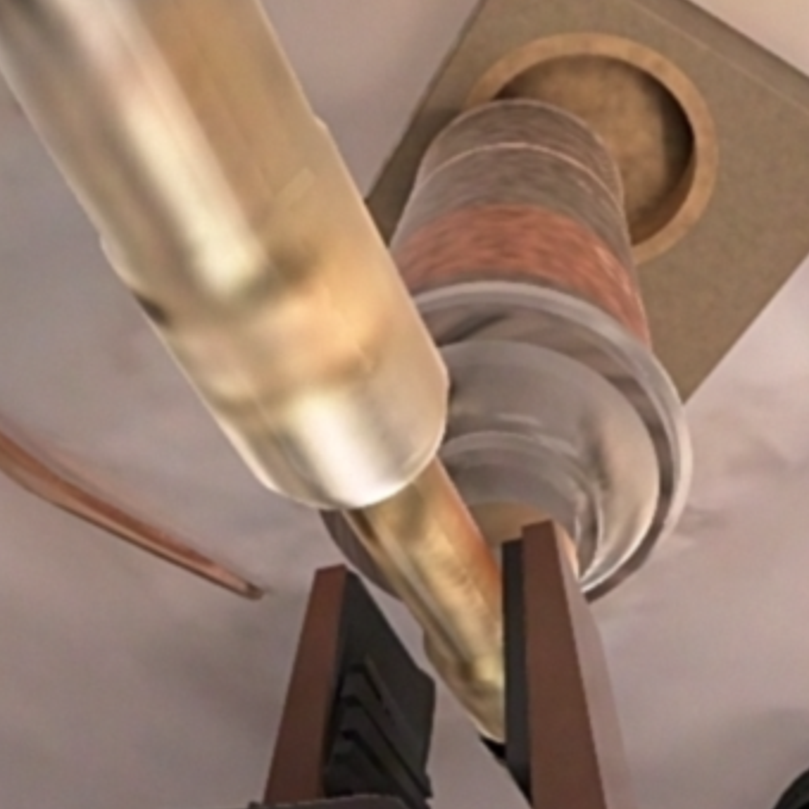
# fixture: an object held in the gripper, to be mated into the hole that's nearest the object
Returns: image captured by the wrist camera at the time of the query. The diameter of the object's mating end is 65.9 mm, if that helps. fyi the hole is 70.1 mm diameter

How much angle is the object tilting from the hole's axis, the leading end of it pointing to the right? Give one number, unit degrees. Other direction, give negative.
-2

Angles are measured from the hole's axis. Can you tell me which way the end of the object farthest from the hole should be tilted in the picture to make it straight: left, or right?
Left

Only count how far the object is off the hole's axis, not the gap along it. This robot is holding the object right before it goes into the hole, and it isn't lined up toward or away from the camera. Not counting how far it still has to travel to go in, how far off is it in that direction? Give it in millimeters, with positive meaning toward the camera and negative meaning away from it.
-15 mm

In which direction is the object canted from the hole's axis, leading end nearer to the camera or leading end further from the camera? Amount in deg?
further, 10°
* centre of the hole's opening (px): (585, 158)
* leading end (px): (518, 200)
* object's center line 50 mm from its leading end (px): (513, 253)
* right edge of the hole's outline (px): (694, 175)
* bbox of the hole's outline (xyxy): [474, 53, 696, 255]
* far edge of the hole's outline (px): (569, 254)
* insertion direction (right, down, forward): [0.06, -0.49, 0.87]
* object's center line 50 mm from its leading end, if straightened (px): (502, 281)
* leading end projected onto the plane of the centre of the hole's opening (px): (520, 192)
